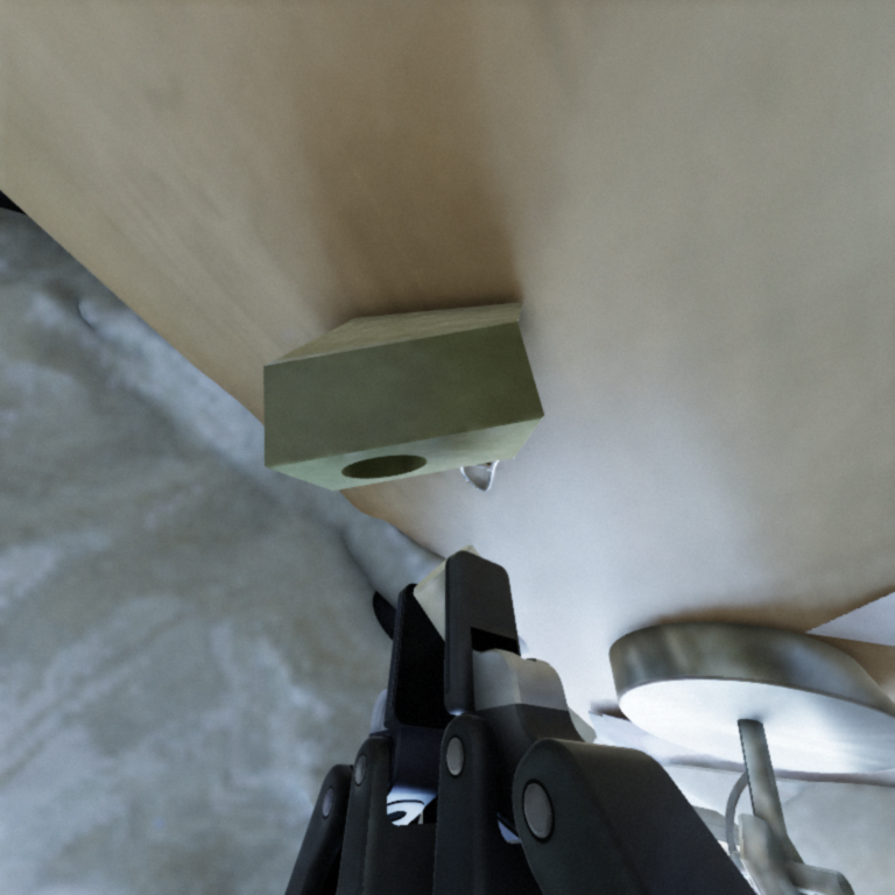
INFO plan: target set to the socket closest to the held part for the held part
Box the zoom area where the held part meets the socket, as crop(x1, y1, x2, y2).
crop(280, 300, 600, 620)
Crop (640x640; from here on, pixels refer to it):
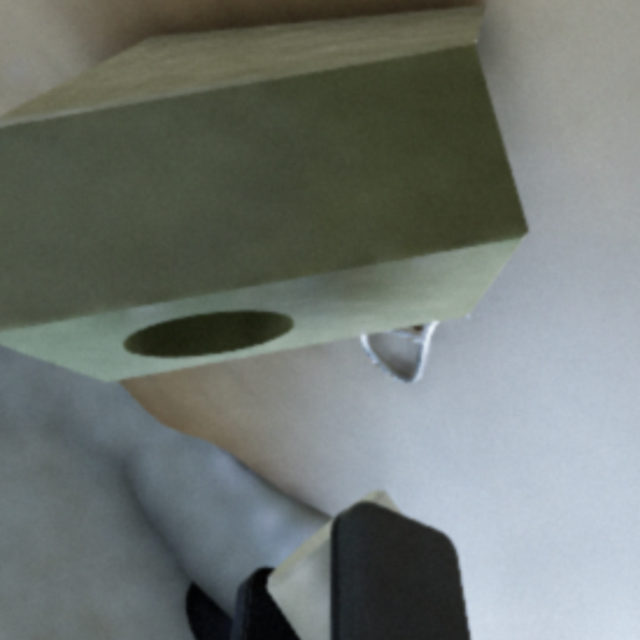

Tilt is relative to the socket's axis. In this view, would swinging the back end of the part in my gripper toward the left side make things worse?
No

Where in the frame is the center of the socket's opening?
[211, 336]

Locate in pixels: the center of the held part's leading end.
[324, 532]

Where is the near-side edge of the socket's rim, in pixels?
[202, 313]

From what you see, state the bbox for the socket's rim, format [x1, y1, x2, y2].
[123, 310, 294, 357]

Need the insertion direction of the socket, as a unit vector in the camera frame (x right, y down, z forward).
[-0.18, -0.94, 0.28]

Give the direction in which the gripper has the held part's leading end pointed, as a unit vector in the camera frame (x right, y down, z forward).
[-0.60, -0.77, 0.20]

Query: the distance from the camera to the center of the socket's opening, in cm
11.7 cm

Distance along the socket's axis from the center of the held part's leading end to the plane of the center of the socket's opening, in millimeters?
38 mm

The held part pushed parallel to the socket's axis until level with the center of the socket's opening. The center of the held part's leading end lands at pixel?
[290, 324]

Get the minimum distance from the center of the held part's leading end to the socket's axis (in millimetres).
15

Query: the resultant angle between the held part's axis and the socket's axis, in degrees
26.9
